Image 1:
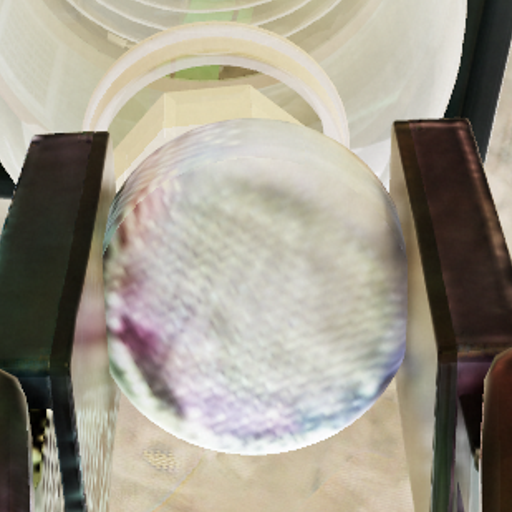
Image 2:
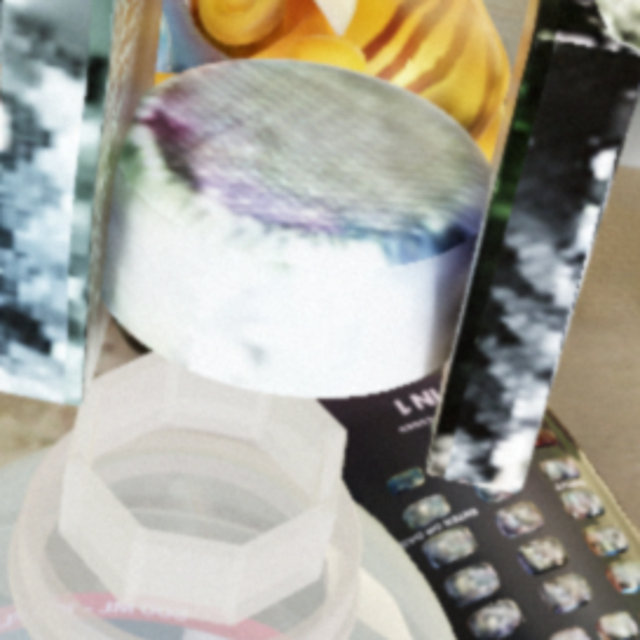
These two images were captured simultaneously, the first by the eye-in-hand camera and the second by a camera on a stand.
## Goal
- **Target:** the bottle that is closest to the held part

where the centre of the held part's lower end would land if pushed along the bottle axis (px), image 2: (253, 423)
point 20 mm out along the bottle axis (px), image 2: (245, 251)
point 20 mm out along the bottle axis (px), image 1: (222, 335)
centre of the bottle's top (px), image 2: (208, 448)
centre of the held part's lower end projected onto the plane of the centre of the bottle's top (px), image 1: (246, 184)
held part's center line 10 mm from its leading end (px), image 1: (253, 311)
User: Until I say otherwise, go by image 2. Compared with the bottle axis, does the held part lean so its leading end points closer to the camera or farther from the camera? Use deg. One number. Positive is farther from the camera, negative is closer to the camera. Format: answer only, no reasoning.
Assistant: -11
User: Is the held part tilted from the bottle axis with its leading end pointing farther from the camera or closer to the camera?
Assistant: closer
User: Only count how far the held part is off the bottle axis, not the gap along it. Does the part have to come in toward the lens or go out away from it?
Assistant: in
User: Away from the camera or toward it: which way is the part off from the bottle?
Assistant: away
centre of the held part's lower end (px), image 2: (283, 283)
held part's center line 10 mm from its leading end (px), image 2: (306, 158)
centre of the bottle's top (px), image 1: (218, 217)
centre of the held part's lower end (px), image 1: (252, 266)
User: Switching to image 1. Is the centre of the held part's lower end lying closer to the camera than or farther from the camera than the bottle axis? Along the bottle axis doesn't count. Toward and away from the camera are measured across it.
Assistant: closer
